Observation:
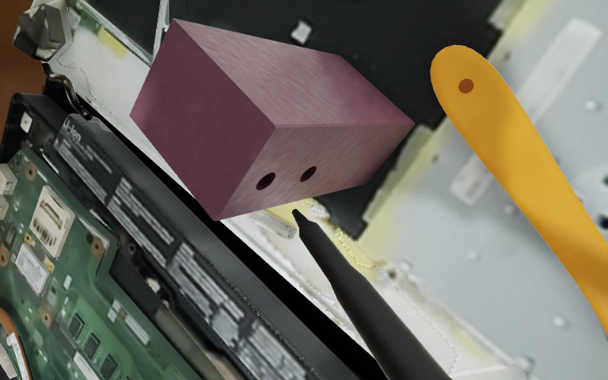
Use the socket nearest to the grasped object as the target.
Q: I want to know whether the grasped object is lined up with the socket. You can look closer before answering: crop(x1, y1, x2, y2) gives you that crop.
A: crop(200, 90, 420, 310)
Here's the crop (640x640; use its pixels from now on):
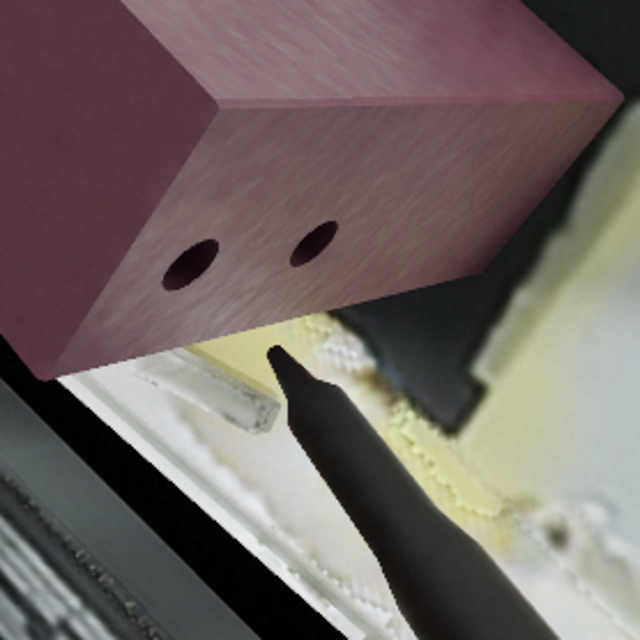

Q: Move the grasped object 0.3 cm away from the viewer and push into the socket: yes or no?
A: No. Swing the grasped object's tail end 4 deg to the right and 25 deg away from the viewer, pivoting on its leading end. Then make that move, and guide it straight in.
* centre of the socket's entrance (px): (190, 265)
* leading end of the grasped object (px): (274, 352)
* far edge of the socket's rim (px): (200, 275)
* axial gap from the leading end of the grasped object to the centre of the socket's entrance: 1.1 cm
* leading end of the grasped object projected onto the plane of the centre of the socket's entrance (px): (185, 252)
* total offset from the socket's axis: 0.3 cm
